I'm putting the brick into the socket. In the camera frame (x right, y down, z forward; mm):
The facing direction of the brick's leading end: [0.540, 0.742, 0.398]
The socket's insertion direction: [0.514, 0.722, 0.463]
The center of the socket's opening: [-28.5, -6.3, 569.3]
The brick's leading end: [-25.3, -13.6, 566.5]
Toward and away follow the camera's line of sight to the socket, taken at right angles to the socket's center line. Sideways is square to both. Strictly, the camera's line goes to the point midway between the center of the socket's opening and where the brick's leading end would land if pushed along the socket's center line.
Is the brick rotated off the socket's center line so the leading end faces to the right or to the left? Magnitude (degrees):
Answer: 0°

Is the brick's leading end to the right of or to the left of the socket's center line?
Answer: Right

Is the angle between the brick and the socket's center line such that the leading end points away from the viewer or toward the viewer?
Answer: Toward
